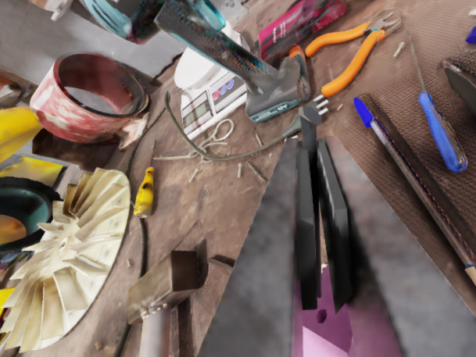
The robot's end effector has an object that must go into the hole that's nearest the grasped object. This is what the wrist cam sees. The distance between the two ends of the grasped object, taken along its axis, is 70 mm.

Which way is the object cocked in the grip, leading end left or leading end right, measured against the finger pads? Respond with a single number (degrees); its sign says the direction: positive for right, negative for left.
2
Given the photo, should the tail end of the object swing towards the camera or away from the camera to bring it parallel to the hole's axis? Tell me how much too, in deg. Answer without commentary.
2° away
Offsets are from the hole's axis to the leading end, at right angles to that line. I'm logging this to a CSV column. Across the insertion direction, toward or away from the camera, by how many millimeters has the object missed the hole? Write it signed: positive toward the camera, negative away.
1.6
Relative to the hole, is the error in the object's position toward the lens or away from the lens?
Toward the lens
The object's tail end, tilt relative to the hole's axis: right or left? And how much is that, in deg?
1° left
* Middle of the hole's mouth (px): [321, 315]
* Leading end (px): [320, 297]
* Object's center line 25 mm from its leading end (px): [316, 238]
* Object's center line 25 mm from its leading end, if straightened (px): [317, 237]
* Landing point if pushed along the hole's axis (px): [321, 319]
